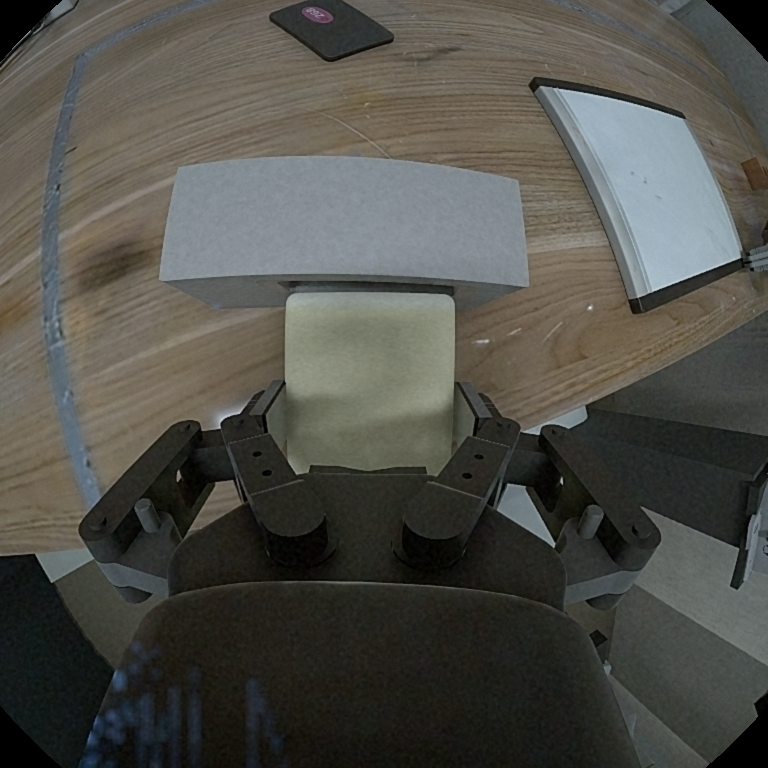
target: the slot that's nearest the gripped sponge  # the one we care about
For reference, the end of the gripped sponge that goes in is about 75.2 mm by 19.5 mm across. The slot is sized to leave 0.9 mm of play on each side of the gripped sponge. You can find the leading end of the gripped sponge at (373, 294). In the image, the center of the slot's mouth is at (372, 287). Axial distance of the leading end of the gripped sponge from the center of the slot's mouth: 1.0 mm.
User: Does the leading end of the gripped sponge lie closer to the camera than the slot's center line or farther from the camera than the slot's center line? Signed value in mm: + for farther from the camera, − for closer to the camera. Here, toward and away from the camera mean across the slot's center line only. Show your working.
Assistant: Leading end at (373, 294), slot at (372, 287)
Gap along the axis ≈ 1.0 mm
Pushed straight in, it lands at (373, 292)
Its miss has a component of 4.1 px farther from the camera
Scale that way ≈ 0.53 px/mm
Offset = 4.1 / 0.53 = 7.7 mm
=> 7.7
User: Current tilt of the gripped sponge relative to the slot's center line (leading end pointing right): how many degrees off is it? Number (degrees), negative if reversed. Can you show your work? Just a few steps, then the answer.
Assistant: Leading end at (373, 294)
50 mm back along its center line: (372, 407)
If it were straight, that would be at (373, 408)
The difference has a component of 1.1 px left
At about 2.28 px/mm, that's 1.1 / 2.28 = 0.5 mm
Its rear end leans asin(0.5 / 50) = 1° that way, so its leading end points right
=> 1
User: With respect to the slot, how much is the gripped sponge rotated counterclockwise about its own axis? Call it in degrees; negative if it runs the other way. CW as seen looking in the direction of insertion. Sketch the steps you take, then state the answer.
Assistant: Across its leading end, its midline runs from (295, 294) to (452, 296)
Matched to the slot, that would run from (293, 292) to (449, 298)
So it's rolled about 7° counterclockwise
=> 7
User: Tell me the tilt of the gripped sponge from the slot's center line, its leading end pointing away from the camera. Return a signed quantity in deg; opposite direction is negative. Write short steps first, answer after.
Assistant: If it were straight, the gripped sponge would be seen about 78° from end-on
It's seen about 79° from end-on
Its rear end leans 79 - 78 = 1° farther from the camera, so its leading end points closer to the camera
=> -1
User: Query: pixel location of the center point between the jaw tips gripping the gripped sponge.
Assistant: (371, 399)
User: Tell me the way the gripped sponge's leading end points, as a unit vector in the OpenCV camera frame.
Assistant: [0.01, -1.00, -0.06]
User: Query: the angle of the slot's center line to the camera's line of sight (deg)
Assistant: 76 deg
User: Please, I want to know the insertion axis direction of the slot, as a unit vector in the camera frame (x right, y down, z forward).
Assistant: [0.00, -1.00, -0.04]
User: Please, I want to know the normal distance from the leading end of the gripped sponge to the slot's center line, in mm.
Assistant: 7.9 mm
